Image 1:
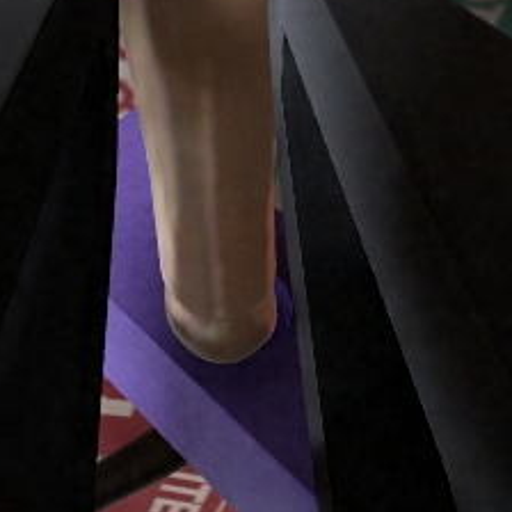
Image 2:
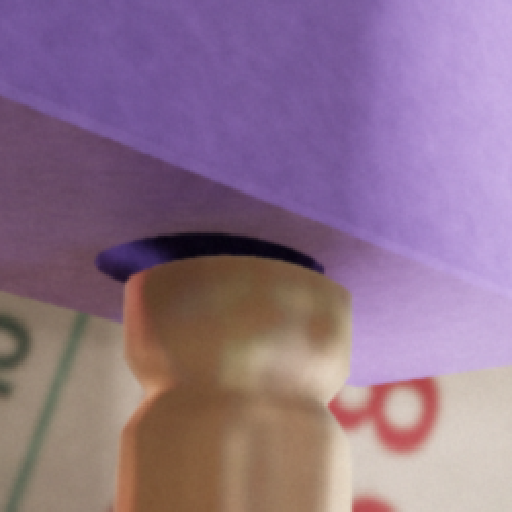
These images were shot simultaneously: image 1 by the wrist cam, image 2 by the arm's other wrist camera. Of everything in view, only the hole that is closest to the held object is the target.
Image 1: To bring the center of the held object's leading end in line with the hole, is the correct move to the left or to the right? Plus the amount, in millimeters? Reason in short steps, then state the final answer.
Leading end at (221, 313), hole at (235, 303)
Gap along the axis ≈ 1.9 mm
Pushed straight in, it lands at (221, 321)
Its miss has a component of 15.3 px to the left
Scale that way ≈ 7.35 px/mm
Offset = 15.3 / 7.35 = 2.1 mm
So: right, 2.1 mm

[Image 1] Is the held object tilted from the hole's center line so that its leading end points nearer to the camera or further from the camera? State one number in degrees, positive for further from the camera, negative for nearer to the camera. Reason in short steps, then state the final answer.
Leading end at (221, 313)
50 mm back along its center line: (200, 42)
If it were straight, that would be at (190, 41)
The difference has a component of 1.8 px nearer to the camera
At about 6.67 px/mm, that's 1.8 / 6.67 = 0.3 mm
Its rear end leans asin(0.3 / 50) = 0° that way
So: 0

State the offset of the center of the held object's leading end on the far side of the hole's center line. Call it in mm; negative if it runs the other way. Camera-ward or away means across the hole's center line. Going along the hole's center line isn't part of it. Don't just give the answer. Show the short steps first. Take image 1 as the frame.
Image 1: leading end at (221, 313), hole at (235, 303)
Image 2: leading end at (240, 286), hole at (210, 268)
Let g be the gap along the axis, d the offset away from image 1's camera, and s the offset to the right in image 1
s ≈ -2.1 mm
In image 1 it looks -1.2 mm out along the axis: 0.54 g + 0.84 d + 0.01 s = -1.2
In image 2 it looks 1.1 mm out along the axis: 0.96 g + 0.28 d + 0.01 s = 1.1
Solving: g = 1.9 mm, d = -2.7 mm
So: -2.7
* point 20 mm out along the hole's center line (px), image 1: (226, 212)
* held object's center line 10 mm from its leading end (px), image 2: (235, 441)
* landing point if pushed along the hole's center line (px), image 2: (240, 257)
